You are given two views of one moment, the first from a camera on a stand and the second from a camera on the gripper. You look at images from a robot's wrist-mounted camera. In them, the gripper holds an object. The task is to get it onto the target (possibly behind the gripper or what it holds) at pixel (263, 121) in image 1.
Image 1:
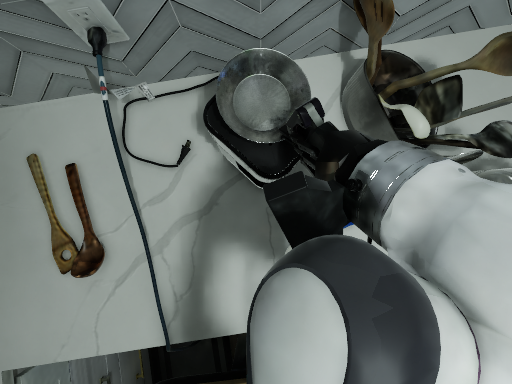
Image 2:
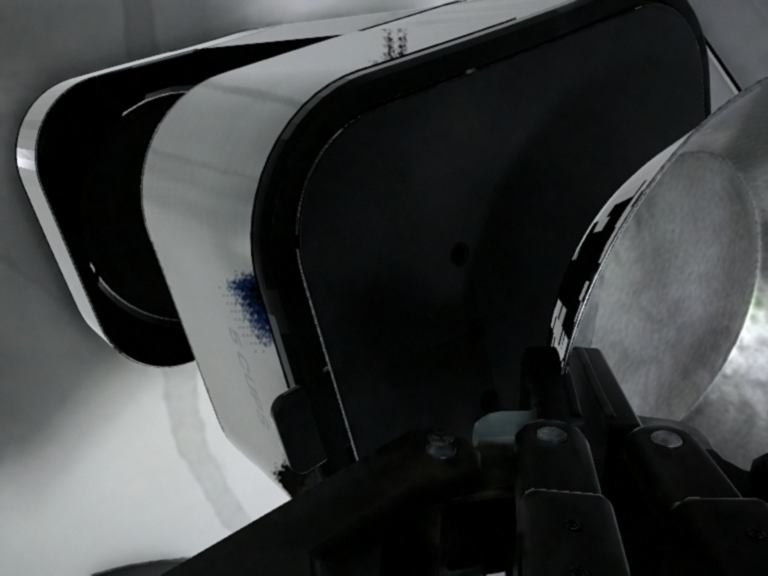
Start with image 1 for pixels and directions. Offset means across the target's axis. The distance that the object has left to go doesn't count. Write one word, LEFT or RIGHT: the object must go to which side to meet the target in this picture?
RIGHT

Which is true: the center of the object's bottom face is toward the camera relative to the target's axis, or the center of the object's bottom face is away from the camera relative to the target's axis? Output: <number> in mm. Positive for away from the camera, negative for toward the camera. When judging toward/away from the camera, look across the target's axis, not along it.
21

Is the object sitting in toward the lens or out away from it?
out

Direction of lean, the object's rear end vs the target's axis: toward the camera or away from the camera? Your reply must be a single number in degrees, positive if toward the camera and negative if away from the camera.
-1

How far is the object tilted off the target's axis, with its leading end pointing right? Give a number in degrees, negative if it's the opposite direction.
-6

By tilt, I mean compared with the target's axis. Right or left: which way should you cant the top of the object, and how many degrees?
Left, 6 degrees
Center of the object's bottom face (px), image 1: (261, 103)
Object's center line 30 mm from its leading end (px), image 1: (264, 94)
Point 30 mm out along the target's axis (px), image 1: (263, 114)
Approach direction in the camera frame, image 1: [0.01, 0.07, 1.00]
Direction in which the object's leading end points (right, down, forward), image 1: [-0.10, 0.09, 0.99]
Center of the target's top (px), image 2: (554, 270)
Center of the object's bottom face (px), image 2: (656, 306)
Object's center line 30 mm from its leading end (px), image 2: (759, 345)
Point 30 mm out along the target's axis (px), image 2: (647, 292)
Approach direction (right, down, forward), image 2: [-0.60, -0.20, 0.77]
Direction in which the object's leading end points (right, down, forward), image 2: [-0.57, -0.30, 0.76]
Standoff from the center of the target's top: 21 mm
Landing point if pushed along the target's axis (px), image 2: (595, 291)
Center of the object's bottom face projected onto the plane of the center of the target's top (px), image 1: (261, 108)
